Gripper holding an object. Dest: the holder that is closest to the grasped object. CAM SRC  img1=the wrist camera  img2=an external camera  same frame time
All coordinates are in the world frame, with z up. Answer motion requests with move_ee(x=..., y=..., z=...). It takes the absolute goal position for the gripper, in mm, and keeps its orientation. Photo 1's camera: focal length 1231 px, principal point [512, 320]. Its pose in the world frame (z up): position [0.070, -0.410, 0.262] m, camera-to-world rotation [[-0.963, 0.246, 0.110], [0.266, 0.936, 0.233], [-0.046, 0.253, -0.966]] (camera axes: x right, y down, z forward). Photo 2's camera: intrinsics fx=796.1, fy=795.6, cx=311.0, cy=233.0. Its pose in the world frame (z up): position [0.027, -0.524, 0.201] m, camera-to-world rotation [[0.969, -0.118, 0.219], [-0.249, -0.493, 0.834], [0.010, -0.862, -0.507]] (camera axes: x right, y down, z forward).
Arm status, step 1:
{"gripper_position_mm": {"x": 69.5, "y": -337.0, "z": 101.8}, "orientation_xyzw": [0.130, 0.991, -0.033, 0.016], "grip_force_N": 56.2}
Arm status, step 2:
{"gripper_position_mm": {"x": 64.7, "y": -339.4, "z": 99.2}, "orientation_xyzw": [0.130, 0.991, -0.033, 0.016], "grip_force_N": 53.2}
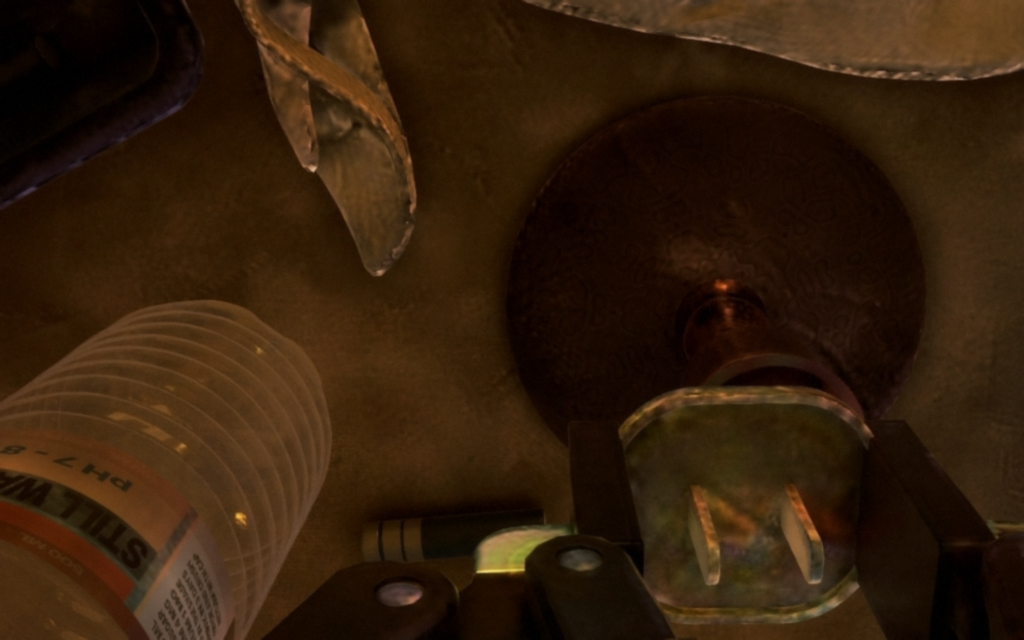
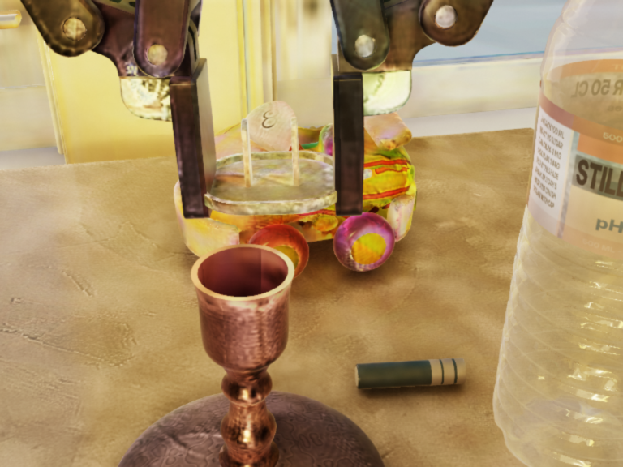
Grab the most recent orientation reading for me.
[0.130, 0.991, -0.033, 0.016]
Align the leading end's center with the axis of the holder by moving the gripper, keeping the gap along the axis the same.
move_ee(x=56.3, y=-335.1, z=99.2)
